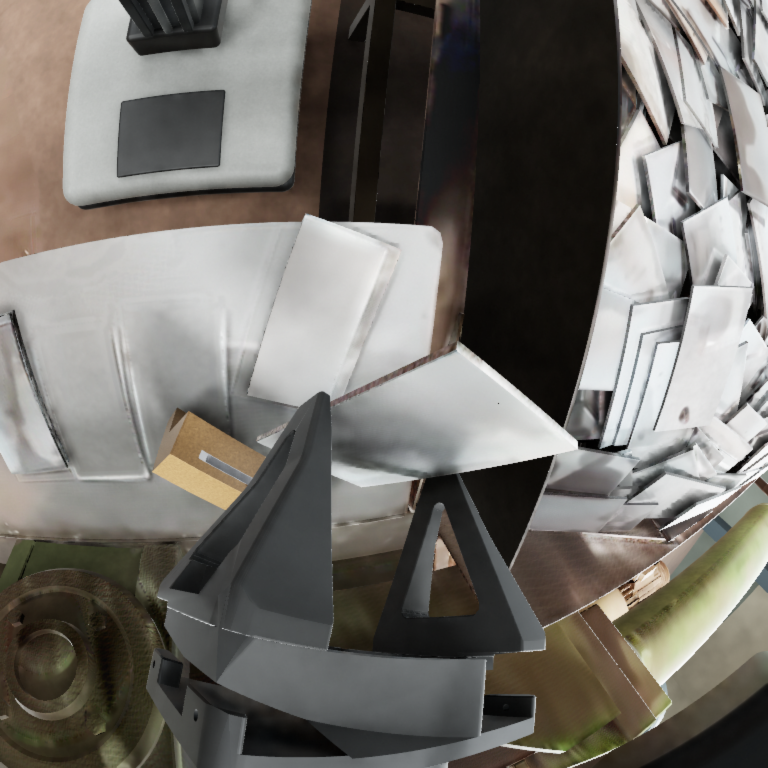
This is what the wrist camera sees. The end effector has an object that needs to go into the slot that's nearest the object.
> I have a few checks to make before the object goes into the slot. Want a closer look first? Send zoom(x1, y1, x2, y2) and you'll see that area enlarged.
zoom(90, 180, 560, 650)
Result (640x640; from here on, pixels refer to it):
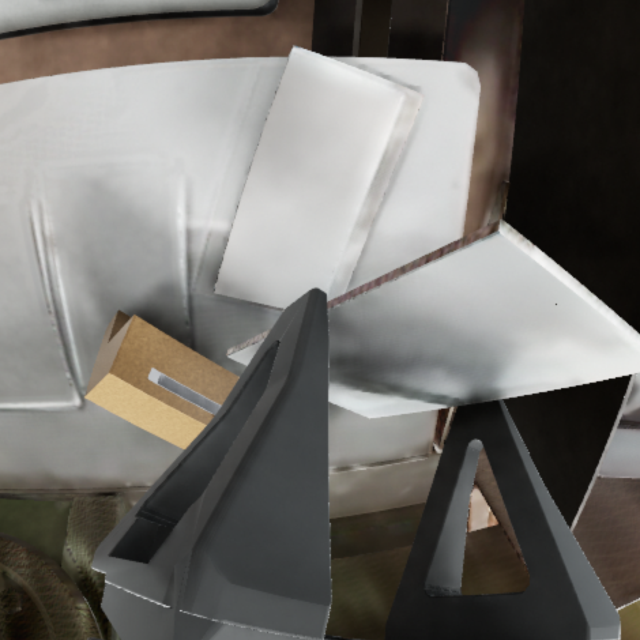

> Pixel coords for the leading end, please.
(303, 386)

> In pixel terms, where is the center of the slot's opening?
(227, 415)

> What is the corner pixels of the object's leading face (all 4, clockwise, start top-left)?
(229, 348), (371, 411), (369, 418), (226, 356)

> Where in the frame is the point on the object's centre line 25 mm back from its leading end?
(342, 377)

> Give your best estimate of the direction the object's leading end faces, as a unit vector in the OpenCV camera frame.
[-0.63, 0.29, 0.72]

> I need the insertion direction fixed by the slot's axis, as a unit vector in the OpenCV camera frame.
[-0.74, 0.44, 0.52]

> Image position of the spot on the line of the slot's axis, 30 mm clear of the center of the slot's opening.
(271, 393)

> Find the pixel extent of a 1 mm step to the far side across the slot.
2.1

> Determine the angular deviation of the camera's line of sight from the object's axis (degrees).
29.5°

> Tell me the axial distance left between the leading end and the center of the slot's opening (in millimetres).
36 mm

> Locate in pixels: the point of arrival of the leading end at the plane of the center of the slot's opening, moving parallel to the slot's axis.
(248, 413)

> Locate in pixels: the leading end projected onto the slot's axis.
(281, 388)

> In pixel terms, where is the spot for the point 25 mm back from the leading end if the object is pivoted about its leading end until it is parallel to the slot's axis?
(352, 363)

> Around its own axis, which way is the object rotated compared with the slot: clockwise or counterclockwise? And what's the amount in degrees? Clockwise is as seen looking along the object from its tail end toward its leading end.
Counterclockwise, 3.1°

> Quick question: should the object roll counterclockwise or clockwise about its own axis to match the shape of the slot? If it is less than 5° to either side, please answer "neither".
neither

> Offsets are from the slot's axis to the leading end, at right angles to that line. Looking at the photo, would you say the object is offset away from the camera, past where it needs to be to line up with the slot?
Yes

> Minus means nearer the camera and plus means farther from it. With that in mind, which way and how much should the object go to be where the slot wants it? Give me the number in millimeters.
-10 mm

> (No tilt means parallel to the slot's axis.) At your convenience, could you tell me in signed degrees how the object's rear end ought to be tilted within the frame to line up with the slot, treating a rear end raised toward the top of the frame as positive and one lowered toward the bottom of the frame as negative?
+6.0°

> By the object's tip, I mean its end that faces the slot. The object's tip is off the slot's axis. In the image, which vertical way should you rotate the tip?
Down

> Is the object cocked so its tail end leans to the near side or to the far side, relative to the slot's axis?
Near side

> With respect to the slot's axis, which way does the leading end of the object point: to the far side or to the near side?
Far side
